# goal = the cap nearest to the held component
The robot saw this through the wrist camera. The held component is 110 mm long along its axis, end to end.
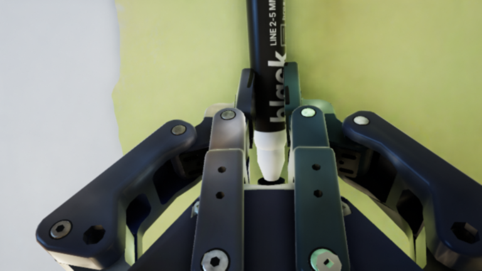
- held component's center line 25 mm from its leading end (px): [270, 134]
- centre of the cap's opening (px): [271, 181]
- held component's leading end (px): [271, 177]
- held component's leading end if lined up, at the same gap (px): [271, 179]
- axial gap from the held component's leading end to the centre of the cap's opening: 1 mm
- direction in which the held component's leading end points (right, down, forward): [0.06, 0.95, 0.30]
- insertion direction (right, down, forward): [0.07, 0.97, 0.21]

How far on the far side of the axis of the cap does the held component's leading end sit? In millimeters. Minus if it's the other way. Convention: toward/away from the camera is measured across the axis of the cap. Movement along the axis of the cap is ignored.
2
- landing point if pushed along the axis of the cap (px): [271, 180]

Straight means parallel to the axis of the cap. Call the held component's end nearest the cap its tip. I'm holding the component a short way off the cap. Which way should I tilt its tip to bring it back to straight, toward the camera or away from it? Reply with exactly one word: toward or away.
toward

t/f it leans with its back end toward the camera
true
